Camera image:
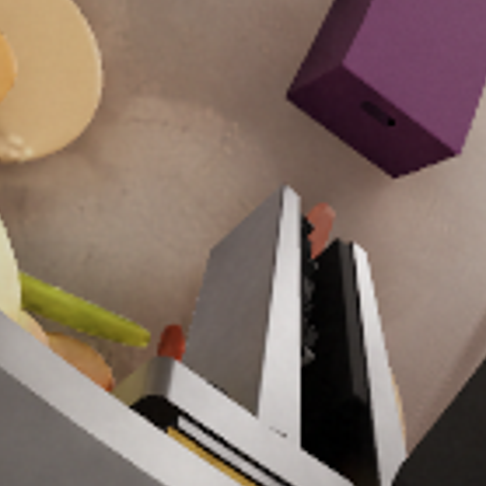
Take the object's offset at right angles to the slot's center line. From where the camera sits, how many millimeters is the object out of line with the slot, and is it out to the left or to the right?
1.8 mm, to the left
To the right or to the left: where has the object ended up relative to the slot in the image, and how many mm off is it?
To the left, 1.8 mm
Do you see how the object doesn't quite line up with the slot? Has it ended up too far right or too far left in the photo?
It's ended up too far left.
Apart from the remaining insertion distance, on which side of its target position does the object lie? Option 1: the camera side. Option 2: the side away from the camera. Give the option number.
2
